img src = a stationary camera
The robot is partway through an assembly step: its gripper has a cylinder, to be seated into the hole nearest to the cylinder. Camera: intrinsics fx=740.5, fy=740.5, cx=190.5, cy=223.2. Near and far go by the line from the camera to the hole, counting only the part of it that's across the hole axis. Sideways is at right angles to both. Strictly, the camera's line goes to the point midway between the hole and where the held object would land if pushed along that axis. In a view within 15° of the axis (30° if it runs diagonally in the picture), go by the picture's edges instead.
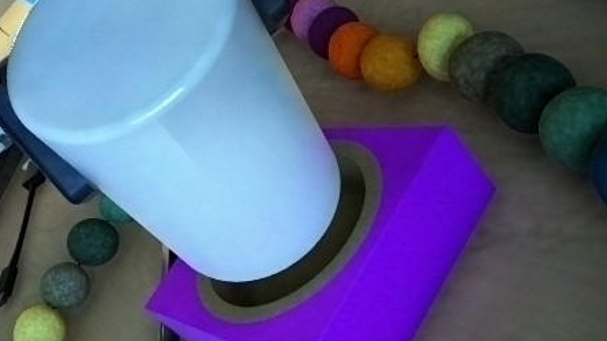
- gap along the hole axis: 16 mm
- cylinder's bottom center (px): [252, 199]
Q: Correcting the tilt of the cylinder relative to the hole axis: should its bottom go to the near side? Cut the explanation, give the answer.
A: yes
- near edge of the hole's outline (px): [324, 268]
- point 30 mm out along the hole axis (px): [229, 173]
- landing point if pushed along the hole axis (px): [280, 226]
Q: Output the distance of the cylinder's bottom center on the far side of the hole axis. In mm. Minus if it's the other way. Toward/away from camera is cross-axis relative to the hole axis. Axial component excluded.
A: 1
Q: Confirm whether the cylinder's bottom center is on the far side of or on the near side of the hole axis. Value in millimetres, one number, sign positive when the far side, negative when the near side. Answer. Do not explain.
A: 1
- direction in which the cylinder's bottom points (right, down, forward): [0.44, 0.44, 0.78]
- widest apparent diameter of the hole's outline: 191 px
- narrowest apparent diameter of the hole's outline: 107 px
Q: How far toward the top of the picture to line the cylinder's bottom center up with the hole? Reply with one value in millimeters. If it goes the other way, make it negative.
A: 1
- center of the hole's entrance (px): [282, 226]
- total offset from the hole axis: 1 mm
